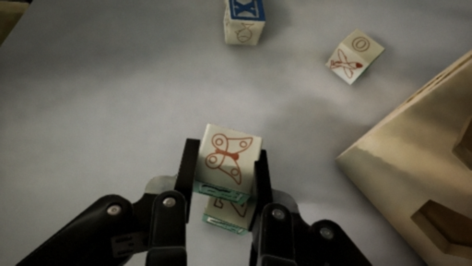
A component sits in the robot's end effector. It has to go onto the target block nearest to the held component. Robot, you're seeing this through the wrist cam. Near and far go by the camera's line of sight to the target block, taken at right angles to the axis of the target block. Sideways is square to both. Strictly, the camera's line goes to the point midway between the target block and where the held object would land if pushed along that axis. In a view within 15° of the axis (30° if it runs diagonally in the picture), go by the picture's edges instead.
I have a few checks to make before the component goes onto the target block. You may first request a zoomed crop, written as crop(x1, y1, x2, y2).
crop(100, 66, 300, 266)
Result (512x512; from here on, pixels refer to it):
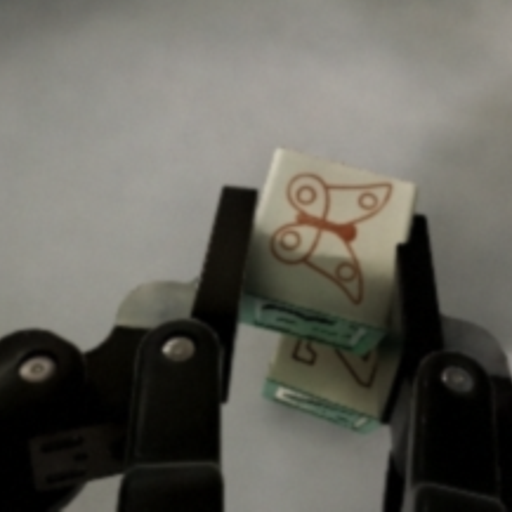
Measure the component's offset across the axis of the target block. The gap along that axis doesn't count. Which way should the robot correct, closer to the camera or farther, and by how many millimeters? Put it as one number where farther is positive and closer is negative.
-8 mm
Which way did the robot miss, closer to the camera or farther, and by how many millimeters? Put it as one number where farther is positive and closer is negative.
+8 mm
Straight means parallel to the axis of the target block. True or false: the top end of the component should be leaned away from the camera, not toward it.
True
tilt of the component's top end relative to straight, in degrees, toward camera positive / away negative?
+2°
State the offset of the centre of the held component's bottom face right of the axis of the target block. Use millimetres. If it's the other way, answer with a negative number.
-13
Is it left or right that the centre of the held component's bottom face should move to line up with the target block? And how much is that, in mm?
right, 13 mm
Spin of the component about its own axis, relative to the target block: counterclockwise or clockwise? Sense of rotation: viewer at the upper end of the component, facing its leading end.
counterclockwise
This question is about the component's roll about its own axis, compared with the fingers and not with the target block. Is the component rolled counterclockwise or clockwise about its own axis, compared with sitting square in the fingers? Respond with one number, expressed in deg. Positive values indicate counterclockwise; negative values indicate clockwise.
-8
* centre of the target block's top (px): (348, 336)
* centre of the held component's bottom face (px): (316, 274)
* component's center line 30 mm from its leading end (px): (333, 234)
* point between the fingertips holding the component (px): (318, 235)
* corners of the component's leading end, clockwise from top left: (271, 198), (391, 230), (364, 357), (234, 323)
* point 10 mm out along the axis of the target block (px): (355, 326)
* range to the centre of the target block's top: 16.4 cm
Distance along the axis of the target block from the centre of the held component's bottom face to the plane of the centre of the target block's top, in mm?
Unclear from nearly end-on: about 0 to 13 mm. A look from the side would help.
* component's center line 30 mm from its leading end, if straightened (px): (333, 228)
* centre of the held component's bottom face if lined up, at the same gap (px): (352, 330)
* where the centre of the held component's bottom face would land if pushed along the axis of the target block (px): (314, 281)
